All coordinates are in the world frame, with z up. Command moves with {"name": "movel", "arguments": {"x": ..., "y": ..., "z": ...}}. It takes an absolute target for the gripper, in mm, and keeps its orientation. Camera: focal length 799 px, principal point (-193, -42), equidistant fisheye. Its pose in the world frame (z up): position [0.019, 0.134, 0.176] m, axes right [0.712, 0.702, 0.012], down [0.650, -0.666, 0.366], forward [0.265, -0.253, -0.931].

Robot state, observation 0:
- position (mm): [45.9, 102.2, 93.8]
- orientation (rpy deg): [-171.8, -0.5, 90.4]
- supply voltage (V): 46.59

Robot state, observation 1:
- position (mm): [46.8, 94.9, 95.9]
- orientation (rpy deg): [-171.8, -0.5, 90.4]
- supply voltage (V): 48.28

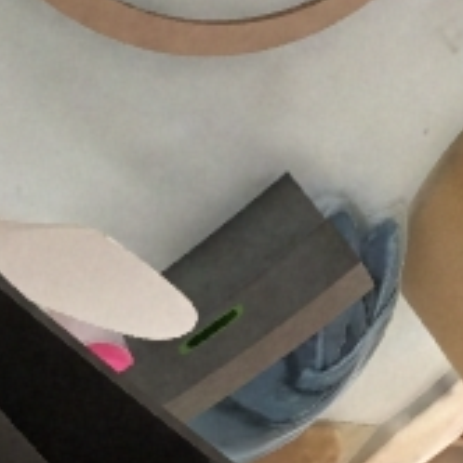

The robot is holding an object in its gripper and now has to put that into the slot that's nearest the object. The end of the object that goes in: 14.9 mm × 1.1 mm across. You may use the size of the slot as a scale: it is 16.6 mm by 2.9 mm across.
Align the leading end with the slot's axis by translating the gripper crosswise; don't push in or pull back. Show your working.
Now at [46.8, 94.9, 95.9]
Move by [-2.2, -0.5, -9.3]
x: 46.8 - 2.2 = 44.6
y: 94.9 - 0.5 = 94.4
z: 95.9 - 9.3 = 86.6
Answer: {"name": "movel", "arguments": {"x": 44.6, "y": 94.4, "z": 86.6}}

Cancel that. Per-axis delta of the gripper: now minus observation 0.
[0.9, -7.3, 2.1]

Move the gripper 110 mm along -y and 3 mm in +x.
{"name": "movel", "arguments": {"x": 49.8, "y": -15.1, "z": 95.9}}
